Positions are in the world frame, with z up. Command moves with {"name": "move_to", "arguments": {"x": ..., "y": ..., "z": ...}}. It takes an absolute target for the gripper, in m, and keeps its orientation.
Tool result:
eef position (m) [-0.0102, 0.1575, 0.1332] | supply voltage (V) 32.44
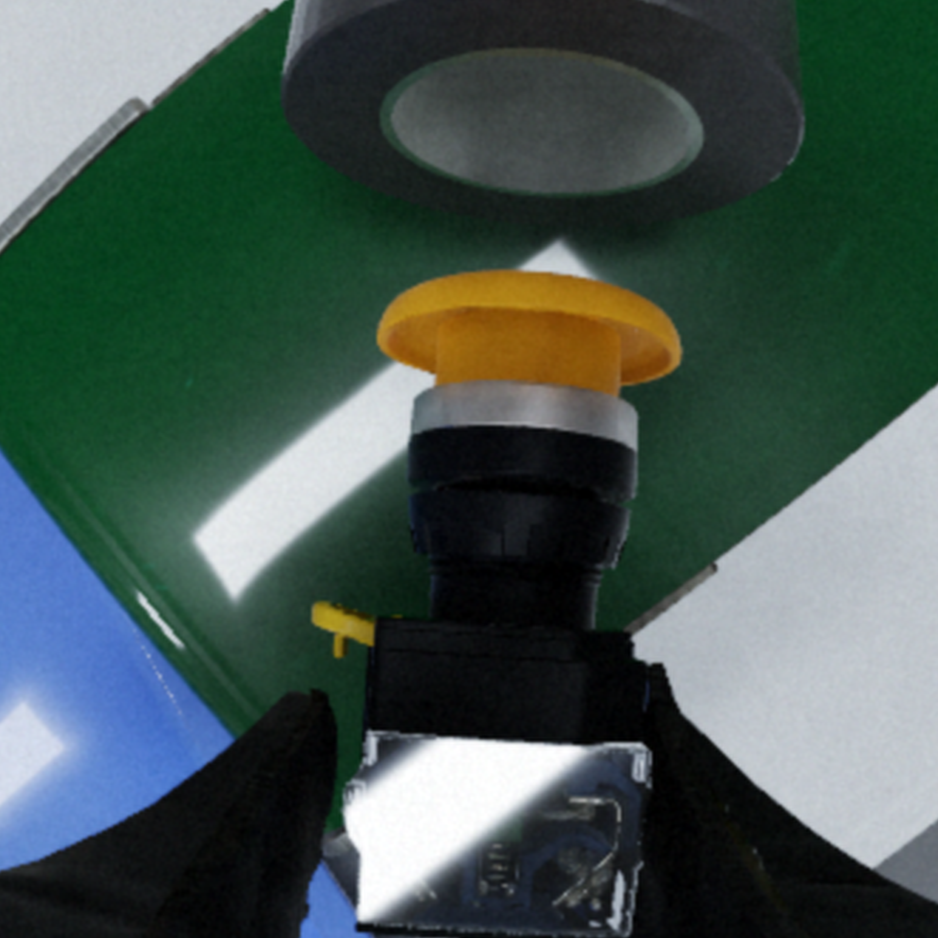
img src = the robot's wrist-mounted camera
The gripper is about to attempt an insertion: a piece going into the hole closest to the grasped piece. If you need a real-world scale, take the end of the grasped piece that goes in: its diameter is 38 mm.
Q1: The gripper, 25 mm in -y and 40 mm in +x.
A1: {"name": "move_to", "arguments": {"x": 0.0298, "y": 0.1325, "z": 0.1332}}
